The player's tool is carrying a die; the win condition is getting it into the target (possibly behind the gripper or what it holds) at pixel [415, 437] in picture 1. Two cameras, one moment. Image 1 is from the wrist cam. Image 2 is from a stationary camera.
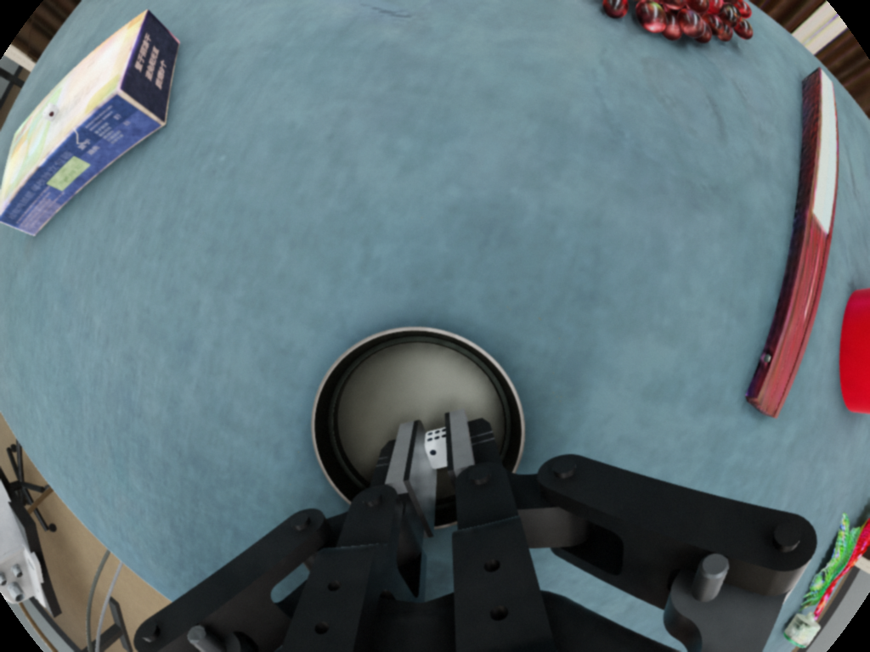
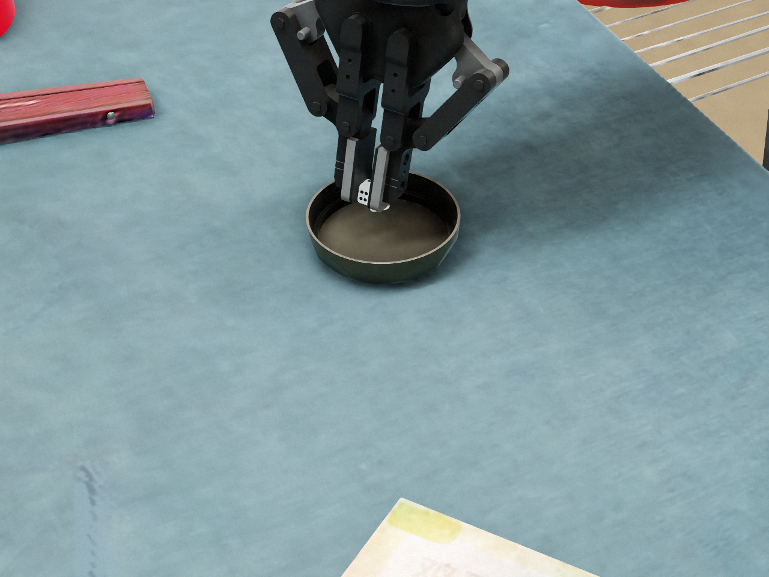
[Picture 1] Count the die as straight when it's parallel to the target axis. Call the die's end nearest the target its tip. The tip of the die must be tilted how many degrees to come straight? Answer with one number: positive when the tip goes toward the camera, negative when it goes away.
-13°

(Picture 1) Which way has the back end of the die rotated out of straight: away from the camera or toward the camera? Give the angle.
Away from the camera, 13°

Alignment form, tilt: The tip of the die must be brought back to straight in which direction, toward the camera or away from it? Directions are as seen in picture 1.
The tip must be brought back 13° away from the camera.

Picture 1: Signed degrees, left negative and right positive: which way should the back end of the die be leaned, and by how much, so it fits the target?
-3°

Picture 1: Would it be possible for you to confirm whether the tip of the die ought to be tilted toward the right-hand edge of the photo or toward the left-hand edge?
It ought to be tilted toward the right-hand edge.

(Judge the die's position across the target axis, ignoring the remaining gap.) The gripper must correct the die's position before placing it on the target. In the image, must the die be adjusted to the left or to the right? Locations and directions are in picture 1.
To the left

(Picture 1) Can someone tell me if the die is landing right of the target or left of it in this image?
It's landing right of it.

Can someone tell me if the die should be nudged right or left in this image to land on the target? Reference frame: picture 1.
It should be nudged left.

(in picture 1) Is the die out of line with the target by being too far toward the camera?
Yes
